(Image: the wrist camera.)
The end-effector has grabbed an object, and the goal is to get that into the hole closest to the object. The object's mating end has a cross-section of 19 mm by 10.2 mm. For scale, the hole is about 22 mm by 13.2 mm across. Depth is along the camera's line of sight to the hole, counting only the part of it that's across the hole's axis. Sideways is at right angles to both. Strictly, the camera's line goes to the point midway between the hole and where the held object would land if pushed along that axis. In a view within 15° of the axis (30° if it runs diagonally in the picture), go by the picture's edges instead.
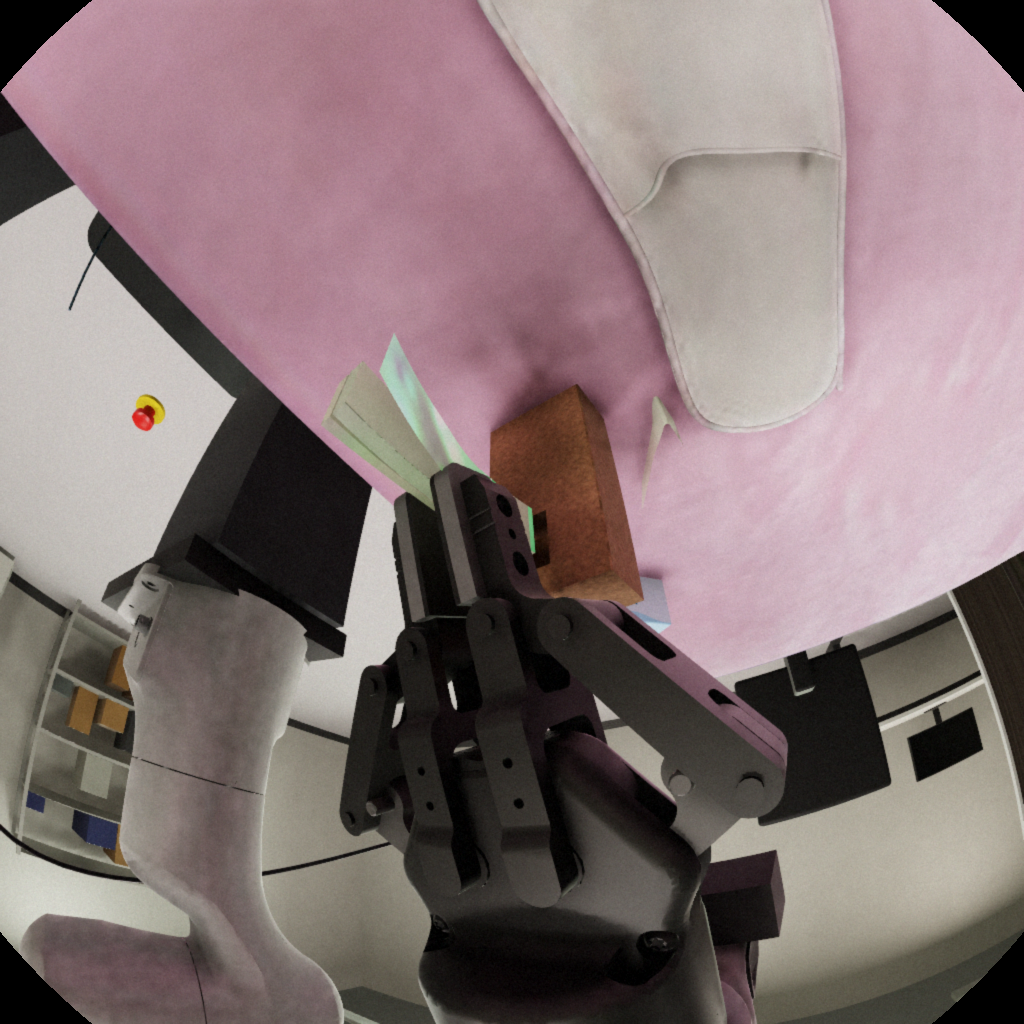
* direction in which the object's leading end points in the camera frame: [0.60, 0.51, 0.62]

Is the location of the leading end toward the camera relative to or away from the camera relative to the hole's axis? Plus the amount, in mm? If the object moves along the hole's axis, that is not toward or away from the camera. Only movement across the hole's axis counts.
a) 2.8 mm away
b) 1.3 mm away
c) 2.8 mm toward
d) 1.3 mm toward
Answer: a

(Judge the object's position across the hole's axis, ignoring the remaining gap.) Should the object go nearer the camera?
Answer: Yes
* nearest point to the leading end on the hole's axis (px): (526,538)
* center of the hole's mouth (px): (531,542)
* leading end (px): (522,535)
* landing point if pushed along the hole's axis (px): (526,539)
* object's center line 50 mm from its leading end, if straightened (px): (416,449)
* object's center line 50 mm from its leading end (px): (415,448)
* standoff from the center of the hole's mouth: 2.8 mm
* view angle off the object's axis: 49°
